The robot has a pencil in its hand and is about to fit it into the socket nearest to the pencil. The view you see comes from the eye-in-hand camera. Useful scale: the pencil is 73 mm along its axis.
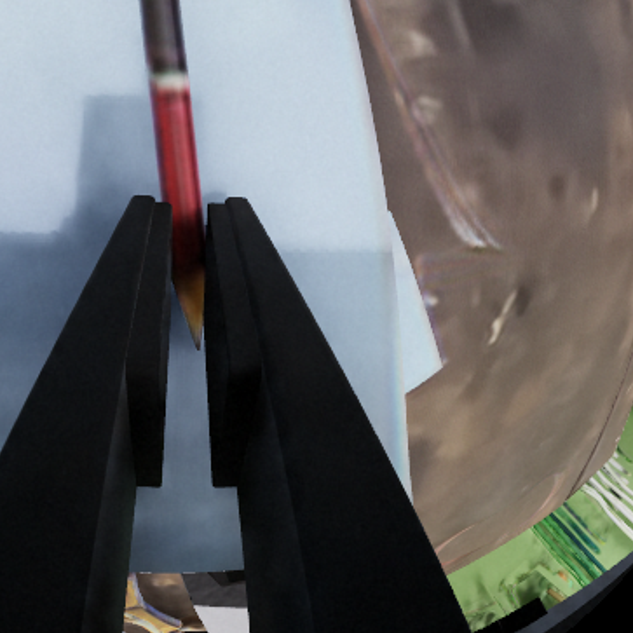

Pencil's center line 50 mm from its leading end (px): (169, 88)
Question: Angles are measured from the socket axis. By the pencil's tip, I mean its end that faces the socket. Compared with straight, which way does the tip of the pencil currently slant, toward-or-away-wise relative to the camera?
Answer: Away from the camera
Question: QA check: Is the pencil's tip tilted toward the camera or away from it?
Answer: The tip is tilted 2° away from the camera.
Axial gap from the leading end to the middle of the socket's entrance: 78.2 mm
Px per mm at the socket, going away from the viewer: 2.6
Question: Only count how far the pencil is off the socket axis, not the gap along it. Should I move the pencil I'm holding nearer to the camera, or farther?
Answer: I should move it nearer.
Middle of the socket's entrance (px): (232, 568)
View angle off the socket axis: 31°
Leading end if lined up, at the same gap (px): (169, 362)
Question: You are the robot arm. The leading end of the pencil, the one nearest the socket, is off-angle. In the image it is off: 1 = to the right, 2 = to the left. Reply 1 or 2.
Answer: 2
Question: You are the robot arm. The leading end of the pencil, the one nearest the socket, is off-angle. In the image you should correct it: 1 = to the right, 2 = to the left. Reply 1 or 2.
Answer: 1
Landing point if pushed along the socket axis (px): (251, 558)
